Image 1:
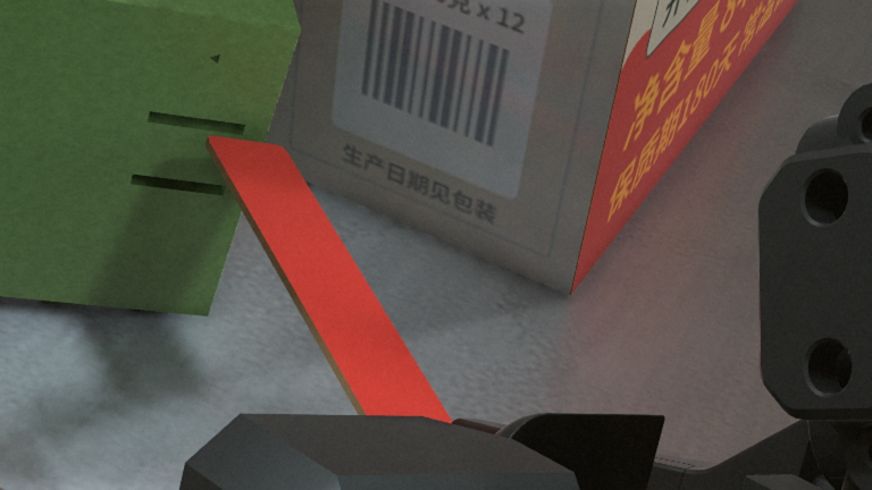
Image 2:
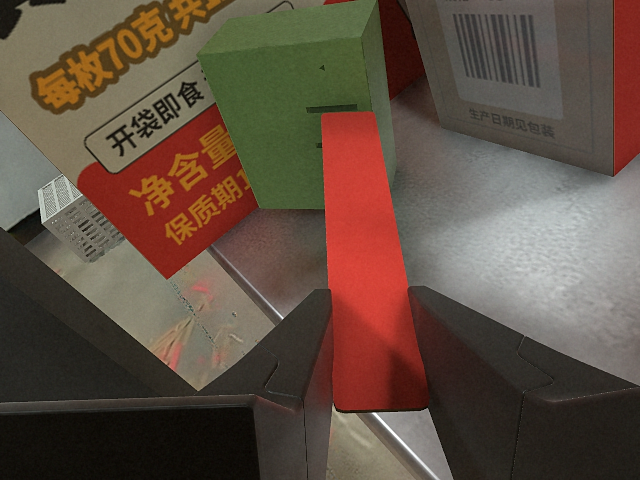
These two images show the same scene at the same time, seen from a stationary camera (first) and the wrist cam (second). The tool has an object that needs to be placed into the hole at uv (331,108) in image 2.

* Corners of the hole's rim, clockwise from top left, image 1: [149, 111], [245, 124], [242, 135], [147, 121]
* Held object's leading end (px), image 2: [347, 114]
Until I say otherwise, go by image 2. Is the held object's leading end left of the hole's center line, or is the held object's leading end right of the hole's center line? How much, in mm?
Right, 6.1 mm
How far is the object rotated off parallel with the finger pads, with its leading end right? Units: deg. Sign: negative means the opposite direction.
0
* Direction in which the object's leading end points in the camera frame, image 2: [-0.02, -0.73, 0.68]
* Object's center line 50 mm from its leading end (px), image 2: [359, 211]
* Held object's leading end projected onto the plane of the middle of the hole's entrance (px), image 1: [238, 120]
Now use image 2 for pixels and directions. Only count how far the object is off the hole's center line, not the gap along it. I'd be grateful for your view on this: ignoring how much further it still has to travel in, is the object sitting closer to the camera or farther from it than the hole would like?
closer
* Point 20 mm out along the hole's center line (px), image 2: [318, 140]
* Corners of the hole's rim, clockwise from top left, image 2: [305, 107], [356, 104], [358, 110], [307, 113]
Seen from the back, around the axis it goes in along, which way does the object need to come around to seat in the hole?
Counterclockwise
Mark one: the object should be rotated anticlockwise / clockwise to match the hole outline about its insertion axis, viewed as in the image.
anticlockwise
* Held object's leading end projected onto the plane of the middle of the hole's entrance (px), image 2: [351, 102]
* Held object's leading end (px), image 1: [243, 143]
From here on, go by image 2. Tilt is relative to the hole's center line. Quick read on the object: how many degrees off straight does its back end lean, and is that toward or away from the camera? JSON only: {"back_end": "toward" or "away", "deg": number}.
{"back_end": "toward", "deg": 6}
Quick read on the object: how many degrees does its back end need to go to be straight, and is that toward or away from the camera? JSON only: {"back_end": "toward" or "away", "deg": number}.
{"back_end": "away", "deg": 6}
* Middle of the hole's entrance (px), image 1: [196, 123]
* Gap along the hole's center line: 7.7 mm
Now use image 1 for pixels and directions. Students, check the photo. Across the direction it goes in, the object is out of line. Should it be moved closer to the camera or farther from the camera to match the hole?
Closer
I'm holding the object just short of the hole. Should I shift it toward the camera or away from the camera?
I should shift it toward the camera.
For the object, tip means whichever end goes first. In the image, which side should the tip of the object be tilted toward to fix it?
Right
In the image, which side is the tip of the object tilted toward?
Left
